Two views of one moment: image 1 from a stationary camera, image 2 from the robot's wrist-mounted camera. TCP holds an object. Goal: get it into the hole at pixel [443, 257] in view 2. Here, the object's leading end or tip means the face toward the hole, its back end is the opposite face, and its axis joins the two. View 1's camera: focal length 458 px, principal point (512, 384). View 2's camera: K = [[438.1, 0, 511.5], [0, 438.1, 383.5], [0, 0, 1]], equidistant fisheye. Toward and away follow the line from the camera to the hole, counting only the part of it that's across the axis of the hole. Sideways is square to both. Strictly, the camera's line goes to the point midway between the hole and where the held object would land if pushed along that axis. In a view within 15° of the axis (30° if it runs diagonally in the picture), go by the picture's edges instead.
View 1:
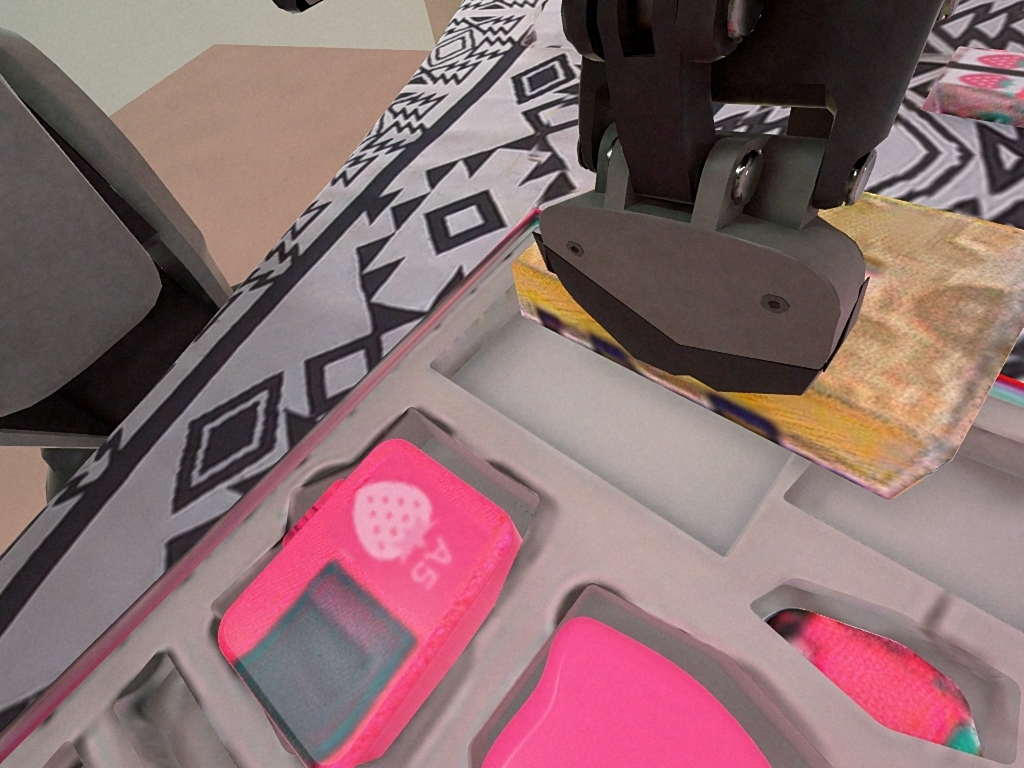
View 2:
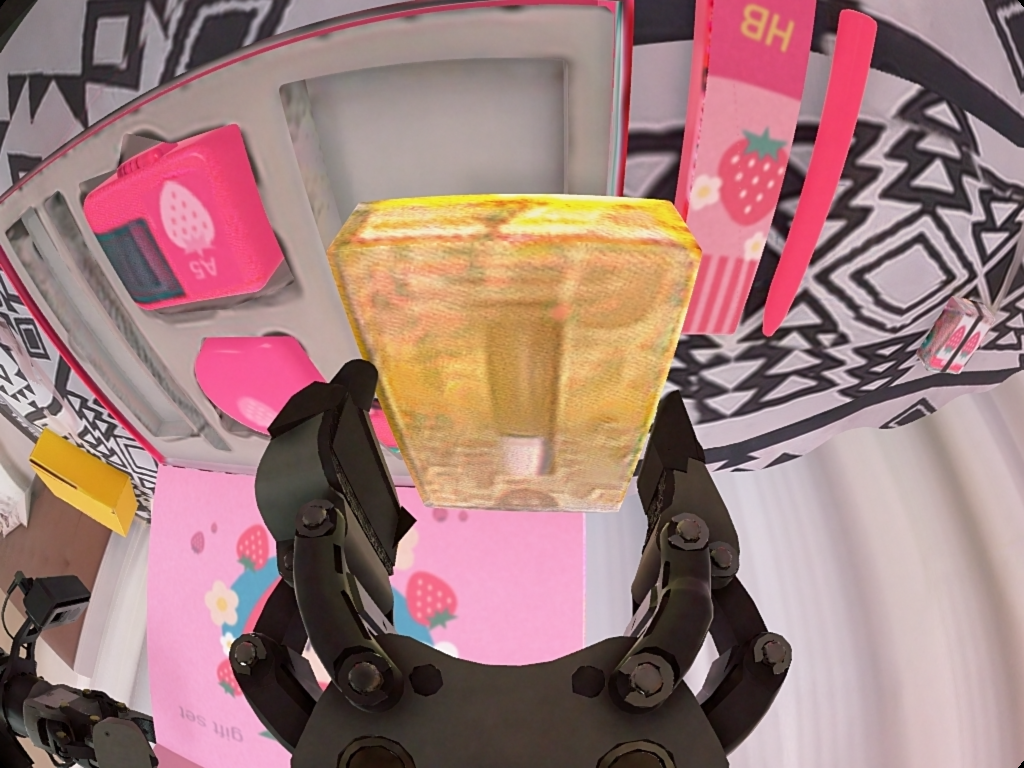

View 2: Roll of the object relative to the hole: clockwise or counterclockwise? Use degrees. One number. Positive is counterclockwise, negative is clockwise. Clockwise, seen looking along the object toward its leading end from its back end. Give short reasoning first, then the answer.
Across its leading end, its midline runs from (402, 371) to (638, 368)
Matched to the hole, that would run from (402, 371) to (638, 367)
So it's rolled about 0°
=> 0
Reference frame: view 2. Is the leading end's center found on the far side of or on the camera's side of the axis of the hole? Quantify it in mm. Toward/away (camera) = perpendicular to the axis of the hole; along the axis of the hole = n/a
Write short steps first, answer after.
View 2: leading end at (519, 369), hole at (443, 257)
View 1: leading end at (739, 309), hole at (620, 367)
Let g be the gap along the axis, d the offset away from view 2's camera, and s the offset to the right in view 2
s ≈ 29.5 mm
In view 2 it looks 27.8 mm out along the axis: 0.56 g + 0.82 d - 0.15 s = 27.8
In view 1 it looks 21.0 mm out along the axis: 0.56 g - 0.52 d + 0.64 s = 21.0
Solving: g = 24.6 mm, d = 22.5 mm
=> 22.5 mm to the far side
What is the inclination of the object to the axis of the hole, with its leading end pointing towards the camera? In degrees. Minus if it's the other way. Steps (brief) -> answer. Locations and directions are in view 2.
If it were straight, the object would be seen about 47° from end-on
It's seen about 46° from end-on
Its back end leans 47 - 46 = 1° towards the camera, so its leading end points away from the camera
=> -1
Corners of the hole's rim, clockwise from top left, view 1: (546, 244), (850, 368), (743, 571), (427, 366)
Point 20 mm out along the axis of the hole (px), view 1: (623, 334)
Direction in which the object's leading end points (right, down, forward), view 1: [0.16, 0.55, 0.82]
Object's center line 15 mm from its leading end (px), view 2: (519, 405)
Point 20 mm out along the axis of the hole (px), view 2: (432, 294)
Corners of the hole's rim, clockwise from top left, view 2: (276, 86), (575, 48), (562, 387), (375, 387)
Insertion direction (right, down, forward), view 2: [0.03, -0.75, 0.66]
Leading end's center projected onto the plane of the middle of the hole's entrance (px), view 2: (521, 319)
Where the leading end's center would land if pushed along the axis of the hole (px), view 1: (722, 354)
